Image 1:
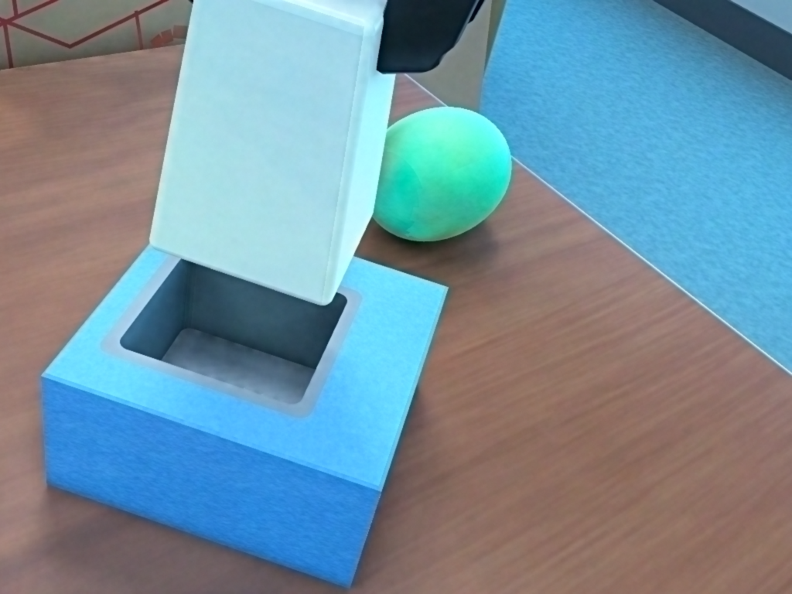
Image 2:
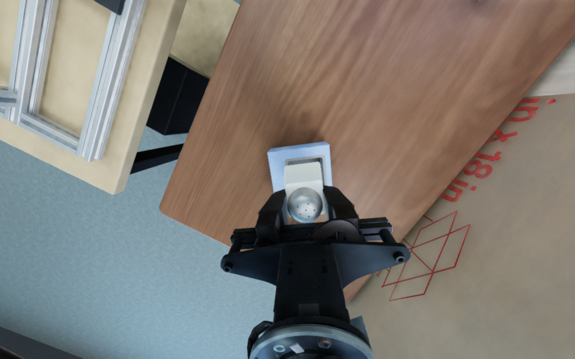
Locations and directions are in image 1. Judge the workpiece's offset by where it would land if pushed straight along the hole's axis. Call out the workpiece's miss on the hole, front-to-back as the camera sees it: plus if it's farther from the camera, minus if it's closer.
-5 mm
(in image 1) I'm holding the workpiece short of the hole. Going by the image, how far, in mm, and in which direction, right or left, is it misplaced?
3 mm, right
